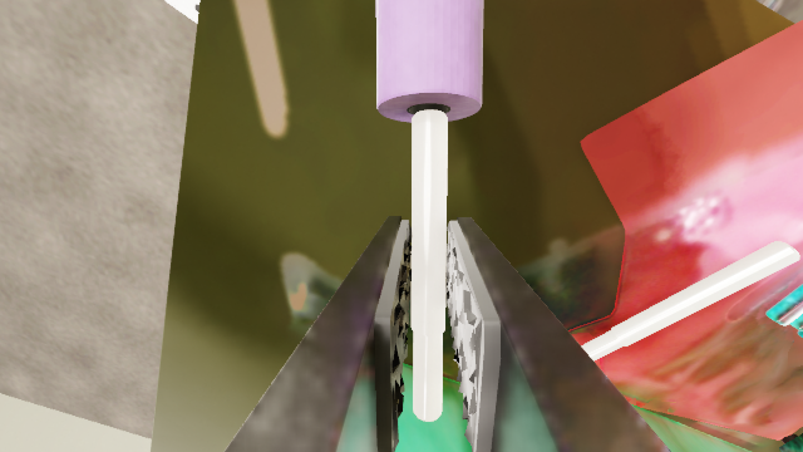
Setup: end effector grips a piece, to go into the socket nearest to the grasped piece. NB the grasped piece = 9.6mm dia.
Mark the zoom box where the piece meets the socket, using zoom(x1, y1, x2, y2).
zoom(340, 80, 530, 270)
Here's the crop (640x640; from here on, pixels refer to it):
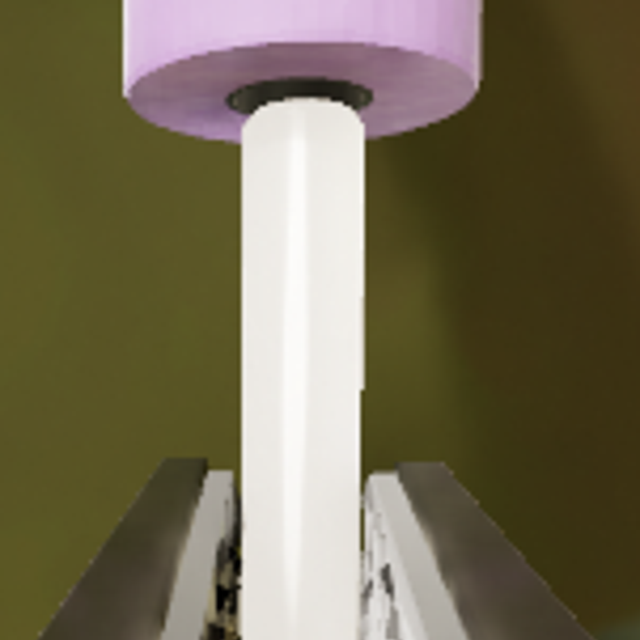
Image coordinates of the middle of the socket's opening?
(299, 100)
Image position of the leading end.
(303, 113)
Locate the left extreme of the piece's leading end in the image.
(242, 115)
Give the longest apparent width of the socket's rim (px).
133 px
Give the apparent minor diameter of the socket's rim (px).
38 px
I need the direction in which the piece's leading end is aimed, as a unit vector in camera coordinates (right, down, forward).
[0.00, -1.00, -0.07]
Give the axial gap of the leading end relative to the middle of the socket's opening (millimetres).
2 mm
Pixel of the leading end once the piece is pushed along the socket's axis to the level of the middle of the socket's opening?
(303, 94)
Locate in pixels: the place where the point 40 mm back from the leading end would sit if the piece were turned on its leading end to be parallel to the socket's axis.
(300, 612)
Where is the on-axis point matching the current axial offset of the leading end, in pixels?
(299, 119)
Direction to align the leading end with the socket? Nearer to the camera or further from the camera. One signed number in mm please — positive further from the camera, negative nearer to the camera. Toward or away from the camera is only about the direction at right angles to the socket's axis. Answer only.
2
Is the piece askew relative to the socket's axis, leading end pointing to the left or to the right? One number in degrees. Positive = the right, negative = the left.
0
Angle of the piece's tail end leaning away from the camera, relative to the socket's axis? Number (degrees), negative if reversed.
0
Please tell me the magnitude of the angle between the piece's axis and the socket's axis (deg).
0°
